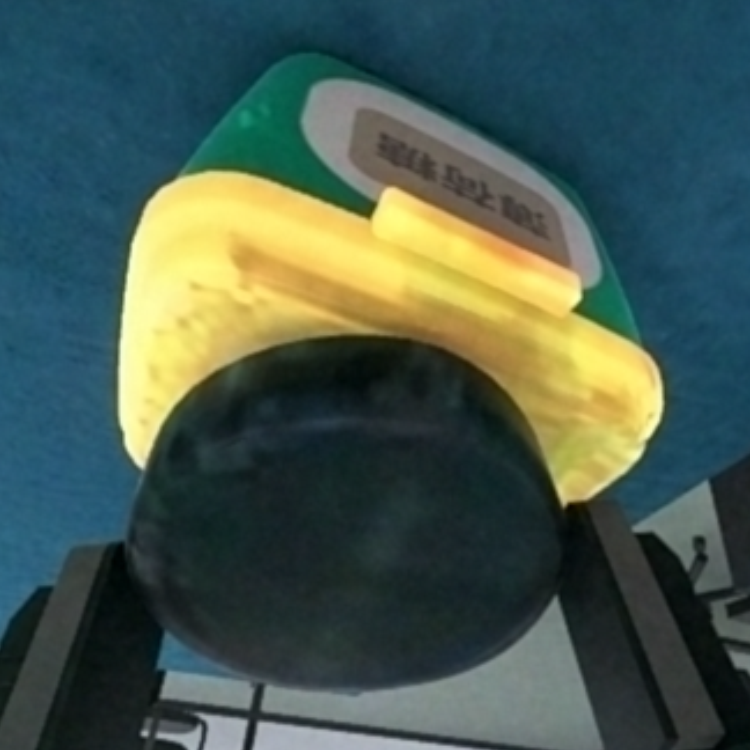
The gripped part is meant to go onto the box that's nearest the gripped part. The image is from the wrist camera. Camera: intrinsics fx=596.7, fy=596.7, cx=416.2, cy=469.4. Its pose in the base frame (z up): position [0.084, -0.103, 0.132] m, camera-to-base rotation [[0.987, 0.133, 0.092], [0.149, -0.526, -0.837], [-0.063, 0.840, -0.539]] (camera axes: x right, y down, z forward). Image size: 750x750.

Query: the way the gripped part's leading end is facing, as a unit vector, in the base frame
[-0.12, -0.27, -0.96]
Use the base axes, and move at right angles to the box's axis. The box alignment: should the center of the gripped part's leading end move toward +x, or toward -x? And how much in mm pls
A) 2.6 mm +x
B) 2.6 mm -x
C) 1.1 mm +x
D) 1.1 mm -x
C
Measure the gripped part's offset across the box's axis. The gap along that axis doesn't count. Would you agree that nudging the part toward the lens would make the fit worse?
Yes
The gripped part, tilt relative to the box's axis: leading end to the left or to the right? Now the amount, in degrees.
Left, 7 deg
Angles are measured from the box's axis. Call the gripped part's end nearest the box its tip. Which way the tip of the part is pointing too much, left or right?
It points too much to the left.
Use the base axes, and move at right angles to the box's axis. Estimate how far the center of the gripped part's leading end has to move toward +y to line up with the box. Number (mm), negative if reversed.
-3.1
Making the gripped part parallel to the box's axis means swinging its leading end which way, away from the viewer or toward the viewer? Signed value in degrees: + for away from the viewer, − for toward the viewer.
-15
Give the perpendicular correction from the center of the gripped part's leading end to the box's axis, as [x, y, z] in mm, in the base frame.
[1.1, -3.1, 0.0]
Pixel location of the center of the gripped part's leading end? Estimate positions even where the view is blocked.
(359, 515)
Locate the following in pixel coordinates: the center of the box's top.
(372, 460)
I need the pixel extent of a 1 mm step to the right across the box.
5.5
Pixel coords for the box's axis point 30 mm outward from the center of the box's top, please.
(352, 621)
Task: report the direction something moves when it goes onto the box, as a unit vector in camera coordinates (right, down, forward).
[0.06, -0.84, 0.54]
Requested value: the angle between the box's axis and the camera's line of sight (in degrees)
57 deg
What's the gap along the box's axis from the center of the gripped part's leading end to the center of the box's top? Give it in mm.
13.2 mm
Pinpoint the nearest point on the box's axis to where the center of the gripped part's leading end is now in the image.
(364, 524)
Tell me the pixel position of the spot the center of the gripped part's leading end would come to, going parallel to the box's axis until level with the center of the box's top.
(367, 449)
